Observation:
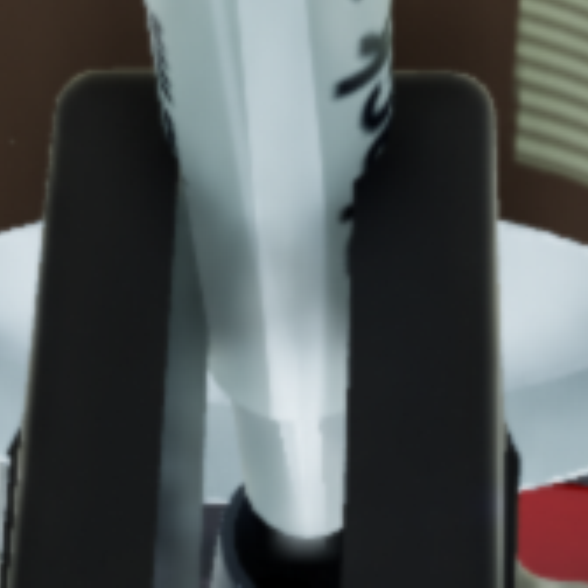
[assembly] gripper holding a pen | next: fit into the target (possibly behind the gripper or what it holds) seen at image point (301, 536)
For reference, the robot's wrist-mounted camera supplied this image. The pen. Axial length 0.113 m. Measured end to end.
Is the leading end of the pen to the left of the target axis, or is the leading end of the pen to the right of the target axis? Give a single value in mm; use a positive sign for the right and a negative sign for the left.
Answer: -0.5
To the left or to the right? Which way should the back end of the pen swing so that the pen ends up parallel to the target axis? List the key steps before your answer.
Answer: Leading end at x=308, y=472
50 mm back along its center line: x=281, y=154
If it were straight, that would be at x=376, y=156
The difference has a component of 92.5 px to the left
At about 19.49 px/mm, that's 92.5 / 19.49 = 4.7 mm
Its back end leans asin(4.7 / 50) = 5° that way, so its leading end points to the right
Answer: right
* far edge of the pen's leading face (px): x=321, y=410
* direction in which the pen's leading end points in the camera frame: [0.06, 0.52, 0.85]
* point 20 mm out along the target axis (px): x=321, y=447
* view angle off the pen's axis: 19 degrees
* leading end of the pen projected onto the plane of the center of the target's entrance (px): x=290, y=558
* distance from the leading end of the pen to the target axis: 1.9 mm
